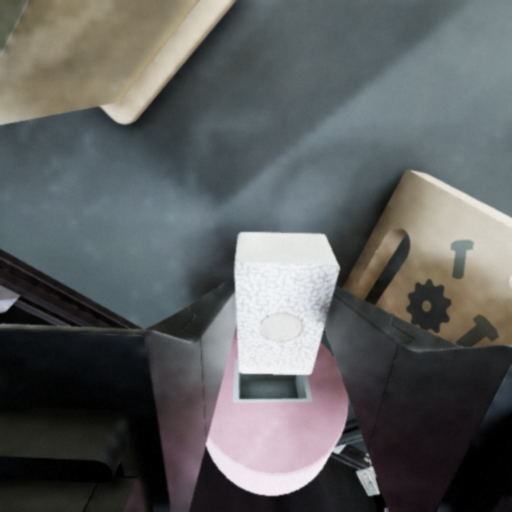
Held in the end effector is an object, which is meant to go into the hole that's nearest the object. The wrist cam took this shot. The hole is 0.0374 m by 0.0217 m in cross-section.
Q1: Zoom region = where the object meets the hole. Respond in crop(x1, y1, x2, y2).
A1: crop(160, 210, 410, 460)
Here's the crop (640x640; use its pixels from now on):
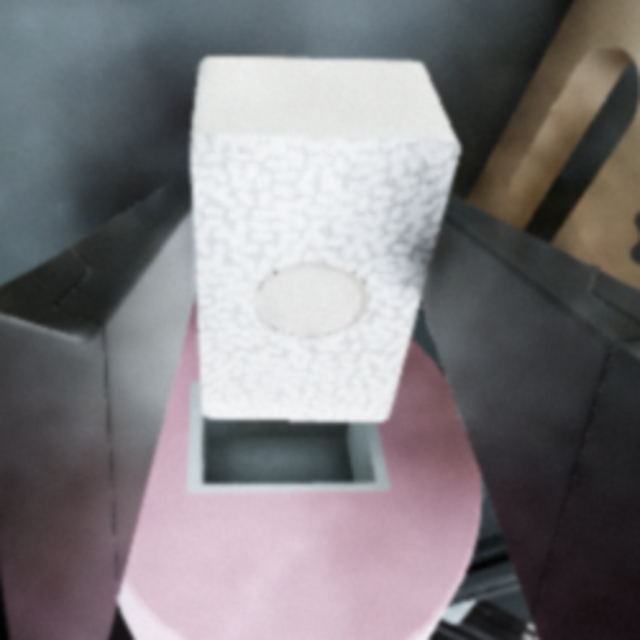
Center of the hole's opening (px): [284, 432]
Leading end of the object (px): [291, 372]
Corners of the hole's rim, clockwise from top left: [202, 388], [358, 387], [376, 482], [199, 484]
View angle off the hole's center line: 28°
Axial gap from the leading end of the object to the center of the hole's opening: 19.6 mm
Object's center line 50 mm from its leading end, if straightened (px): [311, 195]
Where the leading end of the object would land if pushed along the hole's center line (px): [285, 422]
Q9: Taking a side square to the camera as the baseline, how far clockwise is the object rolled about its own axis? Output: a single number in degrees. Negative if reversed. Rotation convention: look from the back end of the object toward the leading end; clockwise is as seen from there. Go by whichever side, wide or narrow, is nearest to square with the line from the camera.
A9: -8
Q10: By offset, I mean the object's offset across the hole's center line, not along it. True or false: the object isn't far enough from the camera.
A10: False
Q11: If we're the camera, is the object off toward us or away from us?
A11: away from us
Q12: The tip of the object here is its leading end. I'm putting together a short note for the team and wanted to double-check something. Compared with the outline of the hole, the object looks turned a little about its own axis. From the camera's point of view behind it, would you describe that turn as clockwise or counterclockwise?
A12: Clockwise
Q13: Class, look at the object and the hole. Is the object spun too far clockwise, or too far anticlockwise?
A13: clockwise
